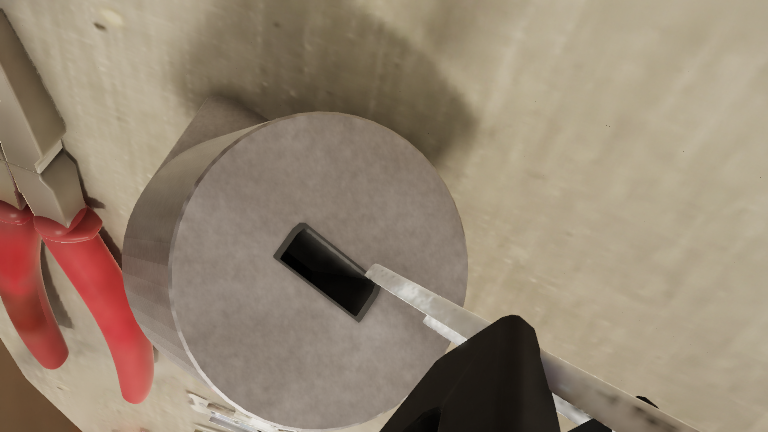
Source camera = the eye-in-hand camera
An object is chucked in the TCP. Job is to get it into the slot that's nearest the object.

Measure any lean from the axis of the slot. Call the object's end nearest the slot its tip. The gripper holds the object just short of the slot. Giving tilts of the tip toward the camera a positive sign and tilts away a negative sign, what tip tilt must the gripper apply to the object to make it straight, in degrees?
+11.2°
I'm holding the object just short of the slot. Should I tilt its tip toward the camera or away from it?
Toward the camera.
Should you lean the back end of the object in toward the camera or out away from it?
away
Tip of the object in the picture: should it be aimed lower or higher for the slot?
lower
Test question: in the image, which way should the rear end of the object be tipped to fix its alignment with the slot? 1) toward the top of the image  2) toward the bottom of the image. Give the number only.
1
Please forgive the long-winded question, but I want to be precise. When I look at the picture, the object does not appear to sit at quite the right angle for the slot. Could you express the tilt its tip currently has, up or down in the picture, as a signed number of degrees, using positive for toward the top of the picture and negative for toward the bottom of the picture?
+5.4°
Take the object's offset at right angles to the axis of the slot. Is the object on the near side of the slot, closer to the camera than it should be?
No
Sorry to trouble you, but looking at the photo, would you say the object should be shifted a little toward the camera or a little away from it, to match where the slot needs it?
toward
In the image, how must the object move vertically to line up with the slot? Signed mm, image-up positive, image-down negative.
+2 mm
